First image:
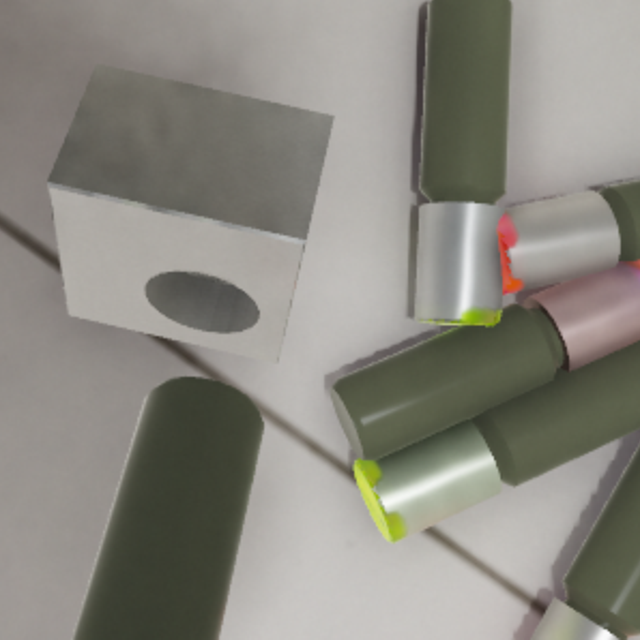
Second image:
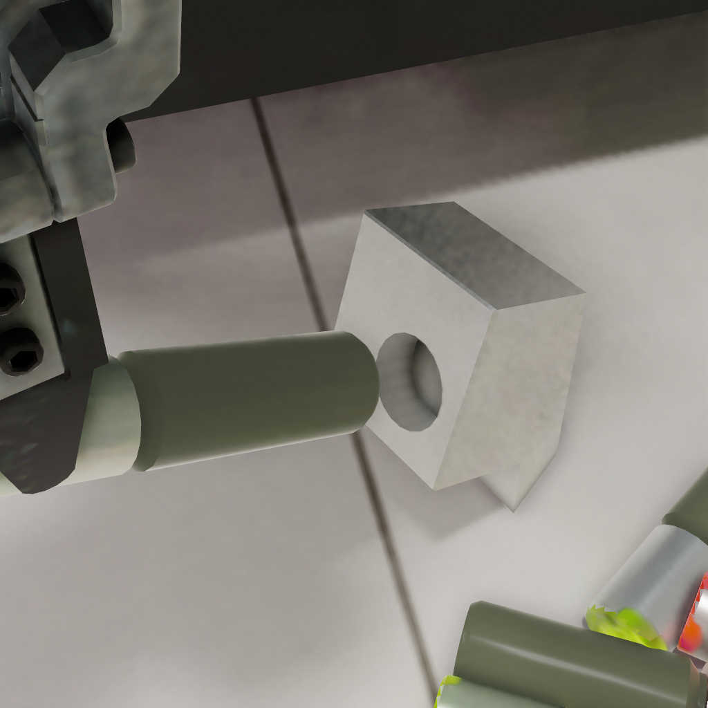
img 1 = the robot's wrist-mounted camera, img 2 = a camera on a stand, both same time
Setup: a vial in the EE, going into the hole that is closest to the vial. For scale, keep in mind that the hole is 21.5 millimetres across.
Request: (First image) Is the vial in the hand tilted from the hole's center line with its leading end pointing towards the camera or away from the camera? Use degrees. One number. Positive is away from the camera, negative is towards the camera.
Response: 5
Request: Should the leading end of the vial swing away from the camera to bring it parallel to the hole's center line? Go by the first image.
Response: no
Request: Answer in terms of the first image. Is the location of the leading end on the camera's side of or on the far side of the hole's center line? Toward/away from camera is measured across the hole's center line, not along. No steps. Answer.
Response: camera's side
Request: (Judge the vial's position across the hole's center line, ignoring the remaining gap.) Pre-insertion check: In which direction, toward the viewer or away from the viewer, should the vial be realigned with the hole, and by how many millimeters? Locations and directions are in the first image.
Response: Away from the viewer, 10 mm
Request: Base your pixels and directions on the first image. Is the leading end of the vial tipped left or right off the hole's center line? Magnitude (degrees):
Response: 0°
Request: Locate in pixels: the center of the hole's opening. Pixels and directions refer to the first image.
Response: [201, 303]
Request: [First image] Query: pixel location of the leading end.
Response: [206, 405]
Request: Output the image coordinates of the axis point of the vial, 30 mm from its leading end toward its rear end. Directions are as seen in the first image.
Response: [159, 587]
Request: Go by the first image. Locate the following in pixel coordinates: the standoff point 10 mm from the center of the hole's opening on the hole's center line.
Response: [188, 351]
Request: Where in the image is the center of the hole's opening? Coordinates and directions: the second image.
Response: [407, 382]
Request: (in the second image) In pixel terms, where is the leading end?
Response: [349, 380]
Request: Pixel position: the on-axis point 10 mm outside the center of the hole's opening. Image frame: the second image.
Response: [371, 390]
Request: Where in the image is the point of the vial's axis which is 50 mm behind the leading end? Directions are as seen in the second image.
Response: [115, 414]
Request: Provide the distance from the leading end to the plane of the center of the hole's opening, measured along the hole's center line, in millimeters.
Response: 23 mm
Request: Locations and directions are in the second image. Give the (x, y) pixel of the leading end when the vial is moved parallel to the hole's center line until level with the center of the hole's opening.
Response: [437, 361]
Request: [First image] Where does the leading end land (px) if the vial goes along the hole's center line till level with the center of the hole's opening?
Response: [238, 285]
